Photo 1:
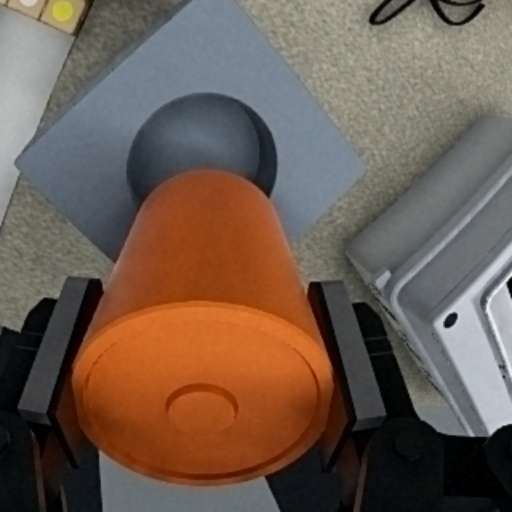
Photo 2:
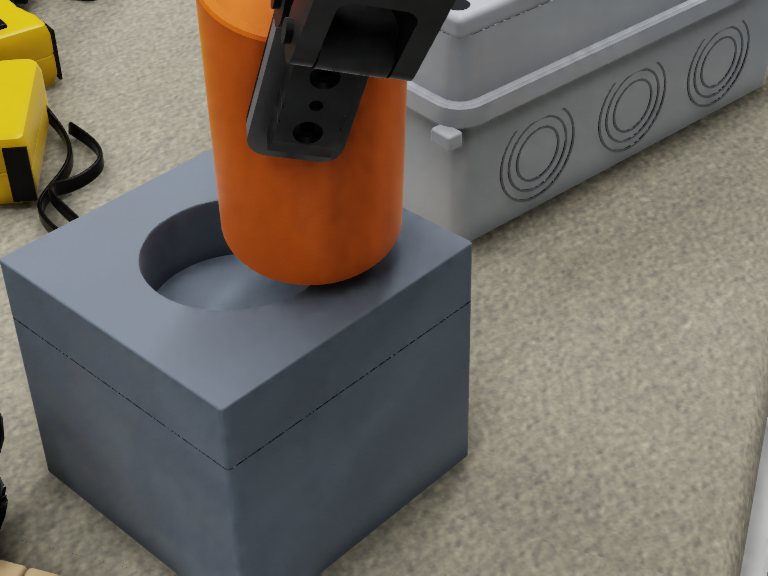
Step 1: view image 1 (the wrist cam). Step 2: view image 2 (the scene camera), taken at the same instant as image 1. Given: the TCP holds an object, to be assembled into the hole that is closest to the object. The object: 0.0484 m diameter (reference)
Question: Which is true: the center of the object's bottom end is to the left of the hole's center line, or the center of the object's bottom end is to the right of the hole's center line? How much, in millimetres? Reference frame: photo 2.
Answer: Right, 21 mm
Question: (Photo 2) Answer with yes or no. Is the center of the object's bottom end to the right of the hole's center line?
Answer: Yes
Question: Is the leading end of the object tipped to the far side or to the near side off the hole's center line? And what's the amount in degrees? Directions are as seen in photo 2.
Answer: Far side, 13°
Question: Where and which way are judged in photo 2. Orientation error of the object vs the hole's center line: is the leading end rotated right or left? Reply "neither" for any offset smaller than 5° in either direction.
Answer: neither
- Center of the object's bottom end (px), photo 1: [207, 238]
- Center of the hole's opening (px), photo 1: [204, 170]
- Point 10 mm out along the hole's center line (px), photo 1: [211, 177]
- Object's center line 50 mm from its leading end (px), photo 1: [204, 322]
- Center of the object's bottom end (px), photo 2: [311, 217]
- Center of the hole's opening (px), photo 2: [236, 250]
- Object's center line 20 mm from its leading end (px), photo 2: [309, 164]
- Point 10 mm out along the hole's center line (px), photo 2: [232, 220]
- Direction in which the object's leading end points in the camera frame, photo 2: [-0.01, 0.64, 0.77]
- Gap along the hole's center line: 10 mm
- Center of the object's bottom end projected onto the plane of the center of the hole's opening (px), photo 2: [313, 247]
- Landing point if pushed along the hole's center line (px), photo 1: [201, 228]
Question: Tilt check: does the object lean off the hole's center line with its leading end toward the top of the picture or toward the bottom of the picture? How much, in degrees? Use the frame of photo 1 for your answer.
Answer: Up, 1°
